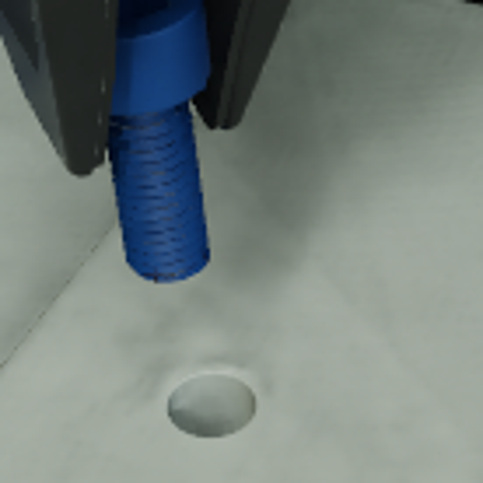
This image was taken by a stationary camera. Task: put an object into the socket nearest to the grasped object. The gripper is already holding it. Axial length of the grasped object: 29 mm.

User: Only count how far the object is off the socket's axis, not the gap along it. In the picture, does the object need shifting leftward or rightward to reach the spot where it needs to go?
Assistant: It needs shifting rightward.
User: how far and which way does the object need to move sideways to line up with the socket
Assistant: 3 mm right
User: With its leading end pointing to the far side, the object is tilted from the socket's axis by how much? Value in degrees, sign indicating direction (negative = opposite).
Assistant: -4.5
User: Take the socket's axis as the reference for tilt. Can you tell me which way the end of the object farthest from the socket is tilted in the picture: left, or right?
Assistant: Left
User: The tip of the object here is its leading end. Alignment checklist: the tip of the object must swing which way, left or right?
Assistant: left
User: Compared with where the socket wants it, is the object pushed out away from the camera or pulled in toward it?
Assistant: Pushed out
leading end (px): [168, 257]
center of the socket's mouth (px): [211, 404]
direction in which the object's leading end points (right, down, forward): [0.15, 0.76, 0.63]
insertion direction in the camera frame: [0.10, 0.71, 0.70]
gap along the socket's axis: 19 mm
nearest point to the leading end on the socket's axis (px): [201, 269]
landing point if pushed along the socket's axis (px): [180, 392]
